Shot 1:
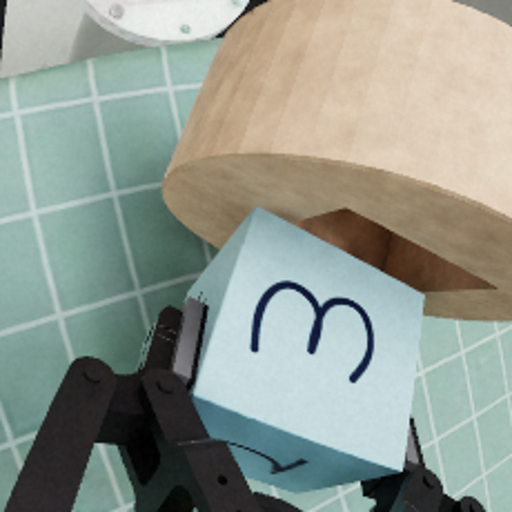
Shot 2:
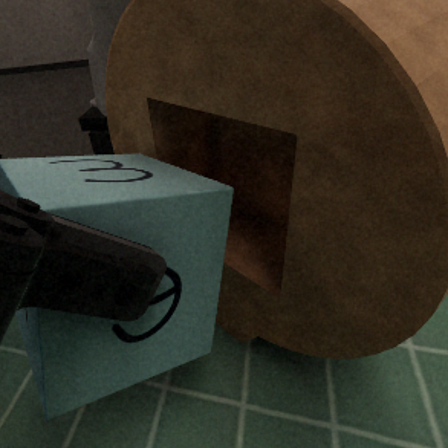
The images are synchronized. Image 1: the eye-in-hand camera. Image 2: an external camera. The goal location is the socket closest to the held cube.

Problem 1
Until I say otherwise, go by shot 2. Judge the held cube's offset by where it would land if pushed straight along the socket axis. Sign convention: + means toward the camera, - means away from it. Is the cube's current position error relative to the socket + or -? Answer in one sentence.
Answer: The error is -.
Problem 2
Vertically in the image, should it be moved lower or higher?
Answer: Higher
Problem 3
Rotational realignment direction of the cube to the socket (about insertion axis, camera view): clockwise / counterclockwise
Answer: clockwise
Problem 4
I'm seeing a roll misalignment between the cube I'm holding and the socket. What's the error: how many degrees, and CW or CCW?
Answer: 8° CCW
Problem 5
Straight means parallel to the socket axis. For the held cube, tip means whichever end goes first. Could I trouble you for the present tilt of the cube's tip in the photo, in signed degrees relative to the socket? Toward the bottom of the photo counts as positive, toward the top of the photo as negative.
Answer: +20°
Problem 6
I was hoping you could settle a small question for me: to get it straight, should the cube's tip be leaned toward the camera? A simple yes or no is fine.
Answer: Yes
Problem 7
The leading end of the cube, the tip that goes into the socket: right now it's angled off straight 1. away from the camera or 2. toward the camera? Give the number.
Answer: 1
